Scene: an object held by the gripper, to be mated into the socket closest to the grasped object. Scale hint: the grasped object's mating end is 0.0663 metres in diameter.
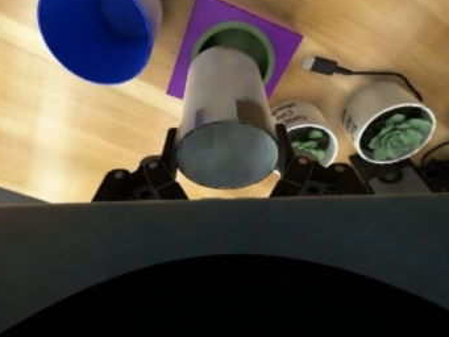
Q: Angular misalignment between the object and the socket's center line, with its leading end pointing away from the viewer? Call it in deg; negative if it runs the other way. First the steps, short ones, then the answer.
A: If it were straight, the object would be seen about 23° from end-on
It's seen about 33° from end-on
Its tail end leans 33 - 23 = 10° away from the viewer, so its leading end points toward the viewer
Answer: -10

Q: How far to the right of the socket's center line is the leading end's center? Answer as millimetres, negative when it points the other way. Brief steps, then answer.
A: Leading end at (223, 77), socket at (232, 65)
Gap along the axis ≈ 10.6 mm
Pushed straight in, it lands at (223, 72)
Its miss has a component of 9.7 px to the left
Scale that way ≈ 1.06 px/mm
Offset = 9.7 / 1.06 = 9.2 mm
Answer: -9.2

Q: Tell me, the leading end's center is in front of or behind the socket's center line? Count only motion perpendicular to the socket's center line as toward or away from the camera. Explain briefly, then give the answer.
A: Leading end at (223, 77), socket at (232, 65)
Gap along the axis ≈ 10.6 mm
Pushed straight in, it lands at (223, 72)
Its miss has a component of 5.9 px away from the viewer
Scale that way ≈ 1.02 px/mm
Offset = 5.9 / 1.02 = 5.8 mm
Answer: Behind
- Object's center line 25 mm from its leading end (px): (224, 93)
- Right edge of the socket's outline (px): (268, 61)
